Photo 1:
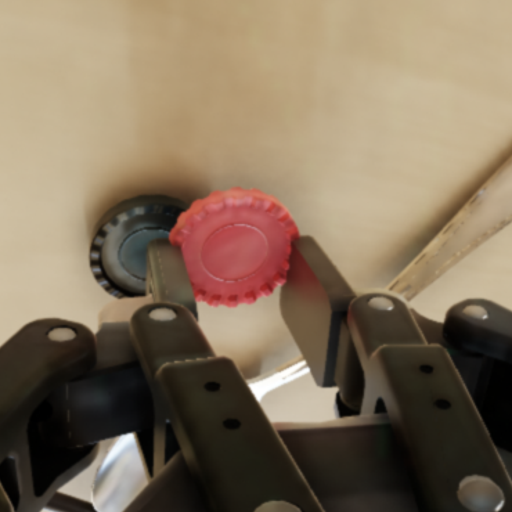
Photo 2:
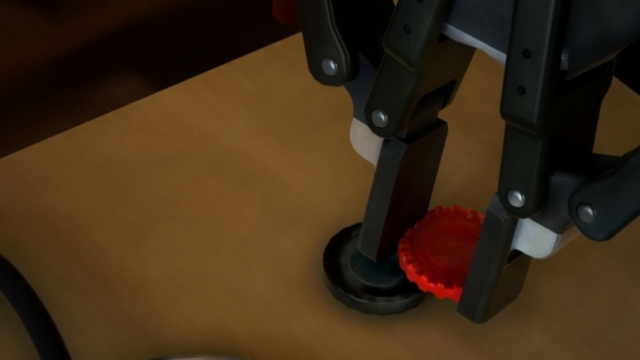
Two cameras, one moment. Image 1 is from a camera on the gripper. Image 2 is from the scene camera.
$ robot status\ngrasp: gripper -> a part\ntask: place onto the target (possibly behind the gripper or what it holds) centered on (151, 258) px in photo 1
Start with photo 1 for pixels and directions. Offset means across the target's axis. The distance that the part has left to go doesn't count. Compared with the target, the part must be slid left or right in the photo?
Left

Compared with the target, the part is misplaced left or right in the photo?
Right

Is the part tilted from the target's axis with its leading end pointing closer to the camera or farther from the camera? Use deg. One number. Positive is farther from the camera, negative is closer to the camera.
0

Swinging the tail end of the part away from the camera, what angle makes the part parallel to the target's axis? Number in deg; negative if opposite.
0

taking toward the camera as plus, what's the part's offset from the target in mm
+4.1 mm

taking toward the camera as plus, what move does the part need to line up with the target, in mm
-4.1 mm

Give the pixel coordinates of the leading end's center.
[232, 243]

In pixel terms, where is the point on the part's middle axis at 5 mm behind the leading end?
[236, 255]

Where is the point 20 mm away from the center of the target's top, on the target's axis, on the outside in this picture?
[158, 307]

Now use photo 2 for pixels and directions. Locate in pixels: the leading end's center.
[455, 259]

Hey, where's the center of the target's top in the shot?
[379, 260]

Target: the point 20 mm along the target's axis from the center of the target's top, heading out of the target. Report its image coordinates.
[386, 209]

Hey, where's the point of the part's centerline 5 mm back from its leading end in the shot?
[457, 246]

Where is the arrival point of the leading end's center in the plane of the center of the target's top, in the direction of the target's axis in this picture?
[452, 277]

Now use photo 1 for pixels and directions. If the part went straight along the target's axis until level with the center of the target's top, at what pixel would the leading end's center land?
[226, 227]

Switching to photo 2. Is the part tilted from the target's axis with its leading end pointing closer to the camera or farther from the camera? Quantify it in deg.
0°
